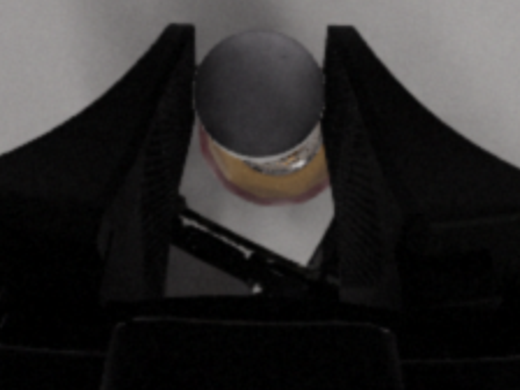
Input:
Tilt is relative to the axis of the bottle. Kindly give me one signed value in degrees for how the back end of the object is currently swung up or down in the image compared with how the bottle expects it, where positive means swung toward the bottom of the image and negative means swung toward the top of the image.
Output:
-8°
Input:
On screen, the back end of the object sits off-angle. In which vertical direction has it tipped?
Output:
Up
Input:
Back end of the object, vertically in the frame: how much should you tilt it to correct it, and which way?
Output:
8°, down
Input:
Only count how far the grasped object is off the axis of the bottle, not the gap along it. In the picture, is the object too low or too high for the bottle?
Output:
It's too high in the picture.
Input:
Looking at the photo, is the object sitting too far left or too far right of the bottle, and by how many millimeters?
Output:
Too far left, 4 mm
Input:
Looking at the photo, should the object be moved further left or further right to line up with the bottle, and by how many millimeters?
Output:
Further right, 4 mm
